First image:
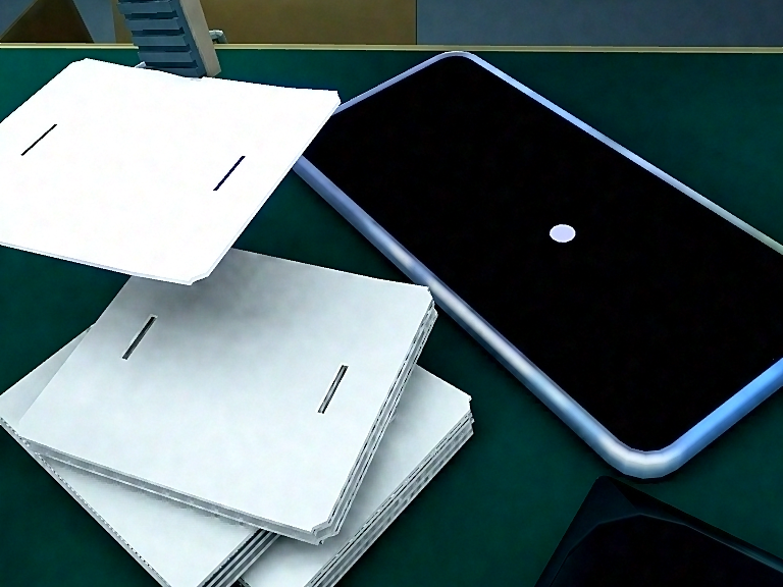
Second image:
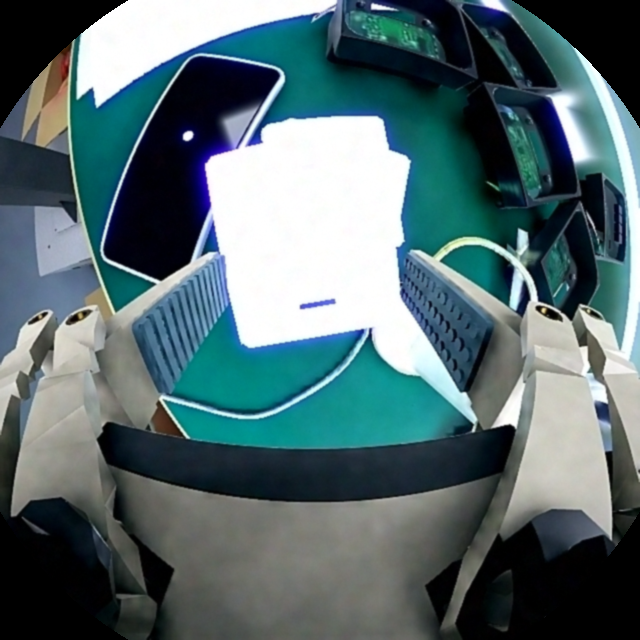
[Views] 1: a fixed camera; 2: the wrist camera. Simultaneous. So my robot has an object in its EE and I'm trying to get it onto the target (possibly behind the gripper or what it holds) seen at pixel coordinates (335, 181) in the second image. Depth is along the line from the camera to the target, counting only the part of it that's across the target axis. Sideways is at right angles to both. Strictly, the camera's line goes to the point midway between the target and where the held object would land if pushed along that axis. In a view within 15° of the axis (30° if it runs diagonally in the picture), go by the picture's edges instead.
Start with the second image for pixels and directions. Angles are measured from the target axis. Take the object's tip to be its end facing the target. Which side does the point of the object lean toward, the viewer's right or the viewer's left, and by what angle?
The viewer's right, 3°
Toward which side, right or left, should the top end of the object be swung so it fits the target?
right
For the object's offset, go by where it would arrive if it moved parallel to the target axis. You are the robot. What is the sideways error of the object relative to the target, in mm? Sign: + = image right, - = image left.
-17.4 mm
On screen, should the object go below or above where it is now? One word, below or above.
above
